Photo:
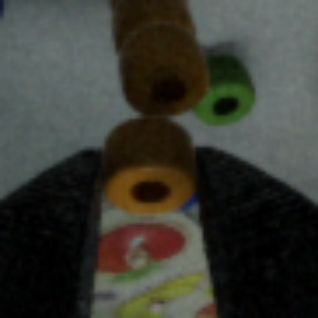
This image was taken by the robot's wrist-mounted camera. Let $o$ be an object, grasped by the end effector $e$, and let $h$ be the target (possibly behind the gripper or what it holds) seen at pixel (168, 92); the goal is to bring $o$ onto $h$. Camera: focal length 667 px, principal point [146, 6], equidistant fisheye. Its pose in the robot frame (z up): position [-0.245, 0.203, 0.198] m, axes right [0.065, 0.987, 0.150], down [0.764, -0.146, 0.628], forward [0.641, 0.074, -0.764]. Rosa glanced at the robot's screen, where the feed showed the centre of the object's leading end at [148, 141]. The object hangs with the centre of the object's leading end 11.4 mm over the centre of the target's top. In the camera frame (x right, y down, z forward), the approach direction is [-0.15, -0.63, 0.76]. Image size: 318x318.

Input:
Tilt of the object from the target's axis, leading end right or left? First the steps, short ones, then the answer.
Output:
Leading end at [148, 141]
10 mm back along its center line: [149, 167]
If it were straight, that would be at [153, 167]
The difference has a component of 4.1 px left
At about 3.37 px/mm, that's 4.1 / 3.37 = 1.2 mm
Its back end leans asin(1.2 / 10) = 7° that way, so its leading end points right
Final answer: right
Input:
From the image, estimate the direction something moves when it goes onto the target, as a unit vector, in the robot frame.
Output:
[0.00, 0.00, -1.00]
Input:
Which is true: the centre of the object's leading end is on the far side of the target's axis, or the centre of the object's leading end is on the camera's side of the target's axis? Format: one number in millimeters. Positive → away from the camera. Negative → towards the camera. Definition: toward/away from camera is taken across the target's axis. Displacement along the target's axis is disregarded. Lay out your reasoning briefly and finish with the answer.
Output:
Leading end at [148, 141], target at [168, 92]
Gap along the axis ≈ 11.4 mm
Pushed straight on, it lands at [142, 114]
Its miss has a component of 15.8 px away from the camera
Scale that way ≈ 2.1 px/mm
Offset = 15.8 / 2.1 = 7.5 mm
Final answer: 7.5
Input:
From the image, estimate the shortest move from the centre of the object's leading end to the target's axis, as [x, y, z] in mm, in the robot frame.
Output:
[-8.3, 8.6, 0.0]
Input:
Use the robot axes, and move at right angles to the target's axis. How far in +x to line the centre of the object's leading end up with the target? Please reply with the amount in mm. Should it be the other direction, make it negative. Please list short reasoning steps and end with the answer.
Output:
Move right ≈ 9.3 mm, along [-0.09, 1.00, 0.00]
Move away from the camera ≈ -7.5 mm, along [1.00, 0.09, 0.00]
x: 9.3 × -0.09 + -7.5 × 1.0 = -8.3 mm
Final answer: -8.3
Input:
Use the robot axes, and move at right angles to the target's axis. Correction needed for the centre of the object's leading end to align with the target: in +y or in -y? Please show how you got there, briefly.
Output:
Move right ≈ 9.3 mm, along [-0.09, 1.00, 0.00]
Move away from the camera ≈ -7.5 mm, along [1.00, 0.09, 0.00]
y: 9.3 × 1.0 + -7.5 × 0.09 = 8.6 mm
Final answer: +y
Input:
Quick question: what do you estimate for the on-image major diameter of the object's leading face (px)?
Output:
86
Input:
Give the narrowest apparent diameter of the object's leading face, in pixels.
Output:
54
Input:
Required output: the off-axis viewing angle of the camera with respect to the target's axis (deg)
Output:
48
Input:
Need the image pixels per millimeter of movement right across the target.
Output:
3.2
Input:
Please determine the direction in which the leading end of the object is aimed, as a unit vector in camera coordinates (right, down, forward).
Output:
[-0.03, -0.63, 0.77]
